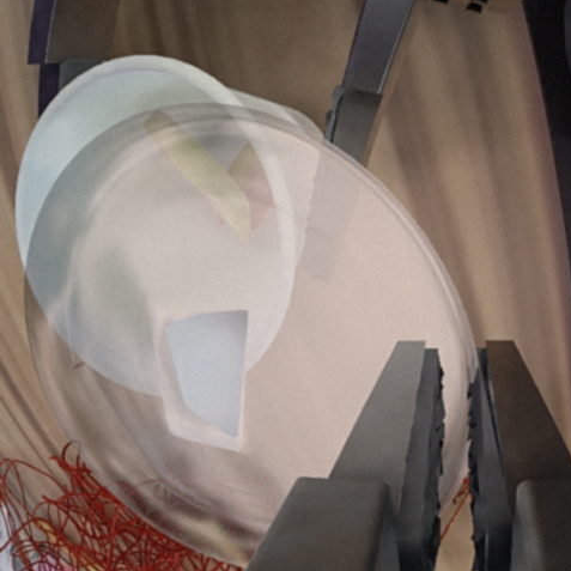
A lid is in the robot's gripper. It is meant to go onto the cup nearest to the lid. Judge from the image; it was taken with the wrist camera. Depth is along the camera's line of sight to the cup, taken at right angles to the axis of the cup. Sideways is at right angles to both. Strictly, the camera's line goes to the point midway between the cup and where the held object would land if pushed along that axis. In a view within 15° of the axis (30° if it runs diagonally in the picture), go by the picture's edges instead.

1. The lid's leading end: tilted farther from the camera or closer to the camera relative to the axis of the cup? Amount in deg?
1° closer
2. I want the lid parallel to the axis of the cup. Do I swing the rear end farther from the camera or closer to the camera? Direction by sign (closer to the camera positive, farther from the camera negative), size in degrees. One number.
+1
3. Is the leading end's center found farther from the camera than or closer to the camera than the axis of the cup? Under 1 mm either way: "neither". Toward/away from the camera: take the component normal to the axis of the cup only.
closer
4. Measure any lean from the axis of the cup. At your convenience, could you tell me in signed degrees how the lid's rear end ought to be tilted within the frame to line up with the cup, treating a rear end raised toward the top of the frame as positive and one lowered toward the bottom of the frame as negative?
-6°
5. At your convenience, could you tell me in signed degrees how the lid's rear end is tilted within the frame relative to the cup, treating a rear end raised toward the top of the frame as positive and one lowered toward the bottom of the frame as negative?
+6°
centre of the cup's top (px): (126, 244)
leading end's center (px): (228, 367)
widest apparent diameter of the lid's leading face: 439 px
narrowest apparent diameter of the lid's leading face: 361 px
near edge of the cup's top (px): (254, 121)
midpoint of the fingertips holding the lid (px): (455, 388)
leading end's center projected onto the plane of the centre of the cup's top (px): (237, 352)
